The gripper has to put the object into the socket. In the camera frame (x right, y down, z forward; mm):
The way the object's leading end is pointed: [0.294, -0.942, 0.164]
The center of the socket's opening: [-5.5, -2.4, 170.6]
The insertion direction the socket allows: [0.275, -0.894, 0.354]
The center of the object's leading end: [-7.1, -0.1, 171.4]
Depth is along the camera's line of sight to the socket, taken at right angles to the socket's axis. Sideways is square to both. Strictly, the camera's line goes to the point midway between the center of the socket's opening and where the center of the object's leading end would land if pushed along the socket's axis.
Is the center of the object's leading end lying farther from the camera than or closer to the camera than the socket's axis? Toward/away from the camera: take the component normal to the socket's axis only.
farther

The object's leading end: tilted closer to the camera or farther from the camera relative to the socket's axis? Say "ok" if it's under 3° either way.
closer

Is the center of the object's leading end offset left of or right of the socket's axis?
left
